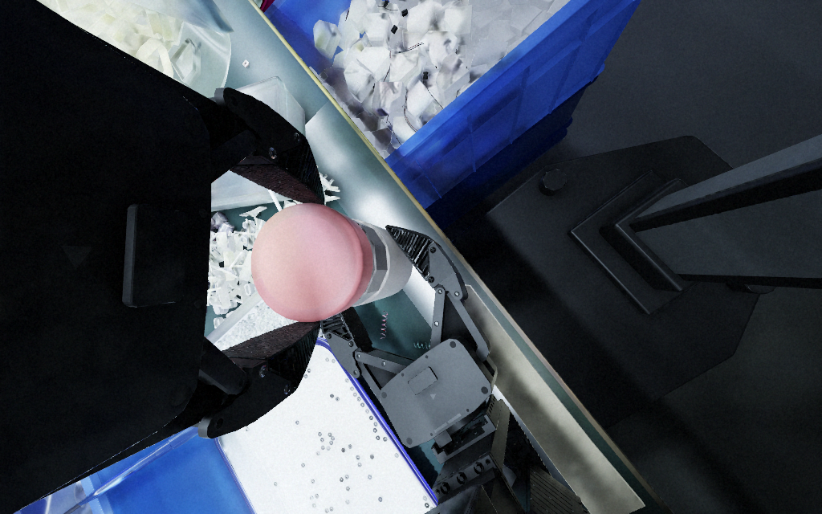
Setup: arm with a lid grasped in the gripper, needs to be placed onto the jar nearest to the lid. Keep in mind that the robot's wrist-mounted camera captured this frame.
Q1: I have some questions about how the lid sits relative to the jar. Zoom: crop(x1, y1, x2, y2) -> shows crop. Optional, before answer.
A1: crop(260, 200, 410, 350)
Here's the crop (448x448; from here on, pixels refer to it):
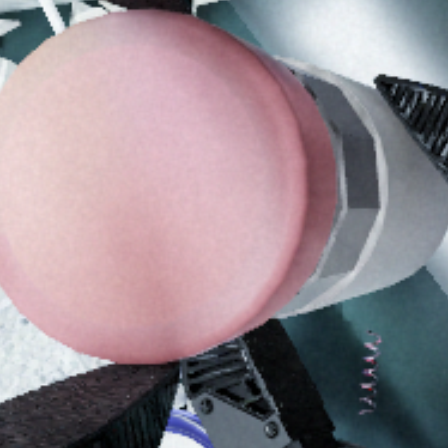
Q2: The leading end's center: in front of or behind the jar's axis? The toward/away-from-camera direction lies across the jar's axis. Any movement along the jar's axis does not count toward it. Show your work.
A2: Leading end at (185, 186), jar at (218, 185)
Gap along the axis ≈ 6.5 mm
Pushed straight on, it lands at (200, 186)
Its miss has a component of 17.5 px away from the viewer
Scale that way ≈ 3.42 px/mm
Offset = 17.5 / 3.42 = 5.1 mm
Final answer: behind
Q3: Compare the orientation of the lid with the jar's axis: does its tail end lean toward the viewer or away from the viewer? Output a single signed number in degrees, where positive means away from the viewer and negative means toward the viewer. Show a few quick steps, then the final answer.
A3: Leading end at (185, 186)
20 mm back along its center line: (145, 185)
If it were straight, that would be at (134, 184)
The difference has a component of 9.9 px toward the viewer
At about 3.79 px/mm, that's 9.9 / 3.79 = 2.6 mm
Its tail end leans asin(2.6 / 20) = 7° that way, so its leading end points away from the viewer
Final answer: -7
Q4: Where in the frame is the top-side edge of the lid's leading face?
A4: (192, 29)
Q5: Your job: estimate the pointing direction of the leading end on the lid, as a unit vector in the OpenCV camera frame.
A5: [0.13, 0.03, 0.99]
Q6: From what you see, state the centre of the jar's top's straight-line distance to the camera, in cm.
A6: 21.4 cm
